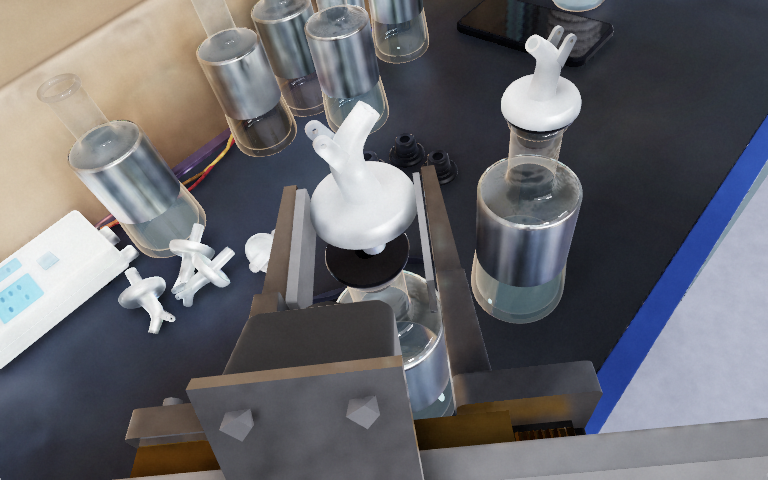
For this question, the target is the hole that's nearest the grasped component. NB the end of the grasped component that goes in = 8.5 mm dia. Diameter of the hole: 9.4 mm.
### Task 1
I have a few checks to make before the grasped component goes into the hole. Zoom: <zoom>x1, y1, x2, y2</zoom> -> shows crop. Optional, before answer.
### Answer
<zoom>310, 160, 460, 310</zoom>
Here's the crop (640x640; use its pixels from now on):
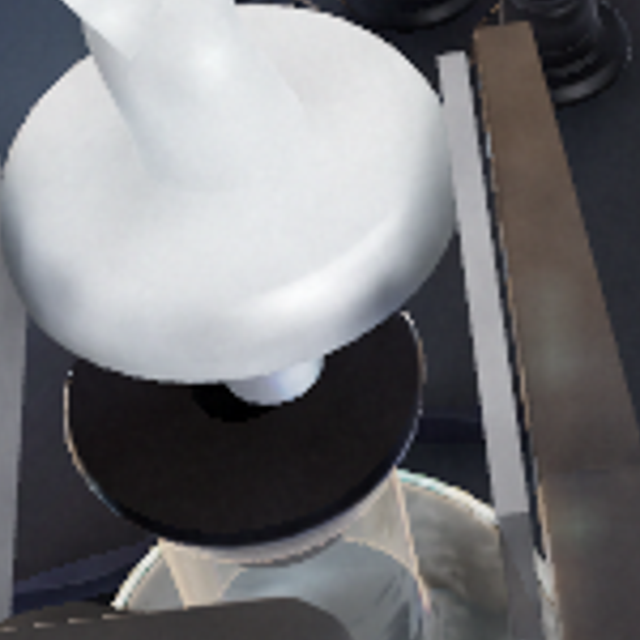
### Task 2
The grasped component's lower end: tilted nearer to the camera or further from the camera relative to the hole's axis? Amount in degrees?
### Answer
nearer, 4°
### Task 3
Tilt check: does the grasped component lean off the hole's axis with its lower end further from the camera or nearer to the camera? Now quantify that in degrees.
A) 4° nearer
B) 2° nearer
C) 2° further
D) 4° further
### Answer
A
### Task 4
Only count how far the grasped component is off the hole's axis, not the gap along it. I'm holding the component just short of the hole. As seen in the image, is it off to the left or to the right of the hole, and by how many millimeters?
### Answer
To the right, 3.0 mm
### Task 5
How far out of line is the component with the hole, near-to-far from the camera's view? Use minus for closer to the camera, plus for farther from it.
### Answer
-9.9 mm
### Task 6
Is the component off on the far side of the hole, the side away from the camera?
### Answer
No
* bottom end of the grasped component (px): (273, 368)
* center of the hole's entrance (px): (240, 379)
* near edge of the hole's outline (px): (252, 420)
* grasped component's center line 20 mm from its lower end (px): (229, 198)
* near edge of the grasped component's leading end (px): (284, 405)
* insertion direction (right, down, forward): [0.15, 0.60, 0.79]
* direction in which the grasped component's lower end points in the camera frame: [0.15, 0.65, 0.74]
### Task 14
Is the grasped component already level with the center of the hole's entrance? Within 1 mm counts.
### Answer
no
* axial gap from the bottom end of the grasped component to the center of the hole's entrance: 13.1 mm
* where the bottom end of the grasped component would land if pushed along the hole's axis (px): (297, 455)
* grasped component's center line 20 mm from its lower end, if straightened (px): (230, 211)
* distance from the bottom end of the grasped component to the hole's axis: 10.3 mm
